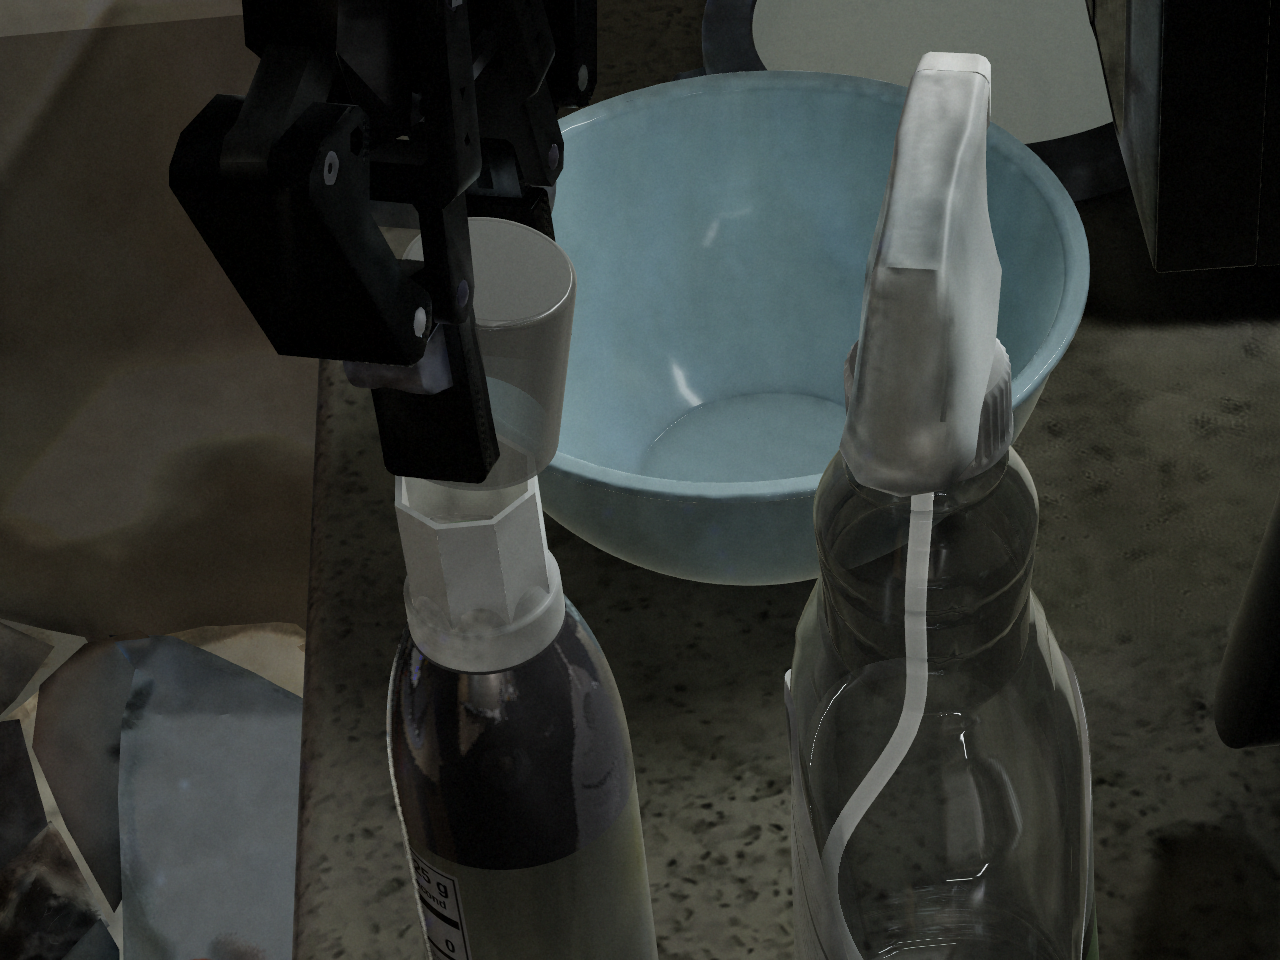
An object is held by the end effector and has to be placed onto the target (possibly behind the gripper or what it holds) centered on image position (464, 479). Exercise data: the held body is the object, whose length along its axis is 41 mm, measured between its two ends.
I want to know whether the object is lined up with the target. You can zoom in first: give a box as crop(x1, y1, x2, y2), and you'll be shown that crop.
crop(310, 230, 690, 610)
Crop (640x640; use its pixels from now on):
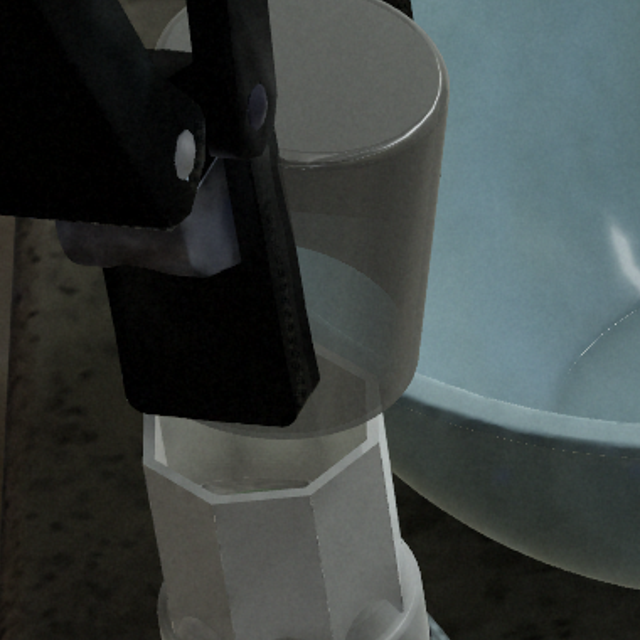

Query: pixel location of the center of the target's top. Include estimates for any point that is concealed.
(259, 420)

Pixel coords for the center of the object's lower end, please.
(267, 335)

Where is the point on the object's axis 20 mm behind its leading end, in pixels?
(284, 206)

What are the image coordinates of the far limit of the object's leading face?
(252, 236)

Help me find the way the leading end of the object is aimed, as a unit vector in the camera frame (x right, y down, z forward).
[-0.13, 0.74, 0.66]

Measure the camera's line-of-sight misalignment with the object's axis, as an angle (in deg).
49

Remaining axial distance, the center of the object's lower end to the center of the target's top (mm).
11.9 mm

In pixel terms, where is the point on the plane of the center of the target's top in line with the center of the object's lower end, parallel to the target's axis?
(279, 411)

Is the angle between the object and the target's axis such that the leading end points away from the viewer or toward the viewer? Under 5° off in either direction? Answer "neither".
neither

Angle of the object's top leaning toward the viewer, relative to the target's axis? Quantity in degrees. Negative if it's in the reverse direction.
2

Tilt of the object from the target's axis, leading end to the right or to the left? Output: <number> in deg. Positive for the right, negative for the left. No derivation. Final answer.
-12

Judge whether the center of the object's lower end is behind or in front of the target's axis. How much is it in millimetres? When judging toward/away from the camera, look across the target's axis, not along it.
1.0 mm behind

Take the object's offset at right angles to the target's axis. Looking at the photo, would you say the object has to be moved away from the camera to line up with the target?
No

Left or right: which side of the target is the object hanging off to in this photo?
right
